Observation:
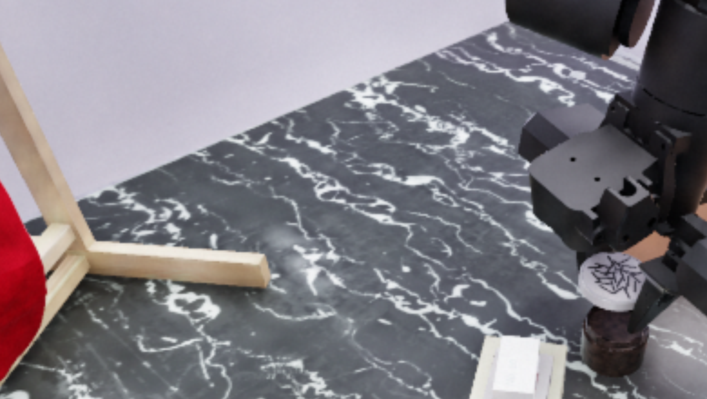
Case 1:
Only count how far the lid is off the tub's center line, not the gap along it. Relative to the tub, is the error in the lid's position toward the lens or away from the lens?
Away from the lens
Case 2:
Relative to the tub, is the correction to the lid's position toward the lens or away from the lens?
Toward the lens
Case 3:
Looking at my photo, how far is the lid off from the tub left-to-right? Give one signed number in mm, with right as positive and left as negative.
-5.0 mm
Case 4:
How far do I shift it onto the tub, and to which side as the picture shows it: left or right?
5.0 mm to the right
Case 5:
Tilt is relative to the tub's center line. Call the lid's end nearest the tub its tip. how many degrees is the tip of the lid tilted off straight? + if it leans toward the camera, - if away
-3°
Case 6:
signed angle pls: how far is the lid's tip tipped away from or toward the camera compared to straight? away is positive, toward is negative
+3°
